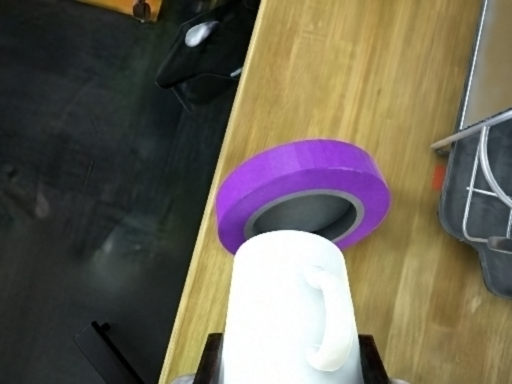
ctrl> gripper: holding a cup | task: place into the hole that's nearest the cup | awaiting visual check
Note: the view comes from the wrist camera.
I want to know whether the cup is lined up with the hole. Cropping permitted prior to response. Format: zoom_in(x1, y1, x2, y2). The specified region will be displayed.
zoom_in(120, 84, 420, 384)
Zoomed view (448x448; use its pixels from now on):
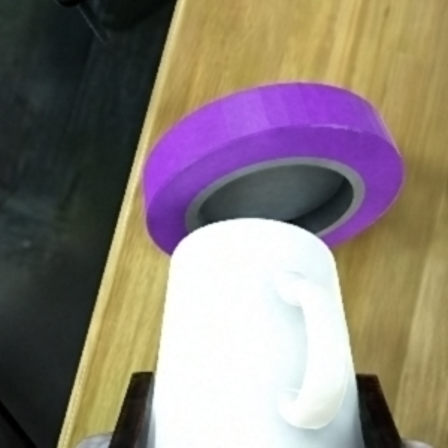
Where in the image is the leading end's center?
[252, 256]
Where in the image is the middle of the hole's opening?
[275, 211]
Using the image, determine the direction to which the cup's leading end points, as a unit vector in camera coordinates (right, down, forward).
[0.04, -0.75, 0.66]
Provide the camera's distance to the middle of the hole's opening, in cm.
21.9 cm
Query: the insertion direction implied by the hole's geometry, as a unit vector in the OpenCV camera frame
[-0.15, -0.79, 0.60]
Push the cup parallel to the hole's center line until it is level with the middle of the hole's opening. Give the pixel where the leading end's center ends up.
[244, 223]
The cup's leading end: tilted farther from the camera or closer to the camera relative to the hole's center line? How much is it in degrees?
farther, 6°
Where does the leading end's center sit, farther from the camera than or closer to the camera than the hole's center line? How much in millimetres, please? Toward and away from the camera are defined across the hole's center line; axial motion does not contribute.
farther, 4.0 mm
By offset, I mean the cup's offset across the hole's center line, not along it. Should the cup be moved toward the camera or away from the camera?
toward the camera
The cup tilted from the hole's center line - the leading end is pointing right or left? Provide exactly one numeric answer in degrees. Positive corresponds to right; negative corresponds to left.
9
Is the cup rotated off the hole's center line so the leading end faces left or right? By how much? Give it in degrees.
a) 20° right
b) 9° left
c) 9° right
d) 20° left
c
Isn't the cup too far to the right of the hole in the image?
No
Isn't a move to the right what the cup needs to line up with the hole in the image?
Yes
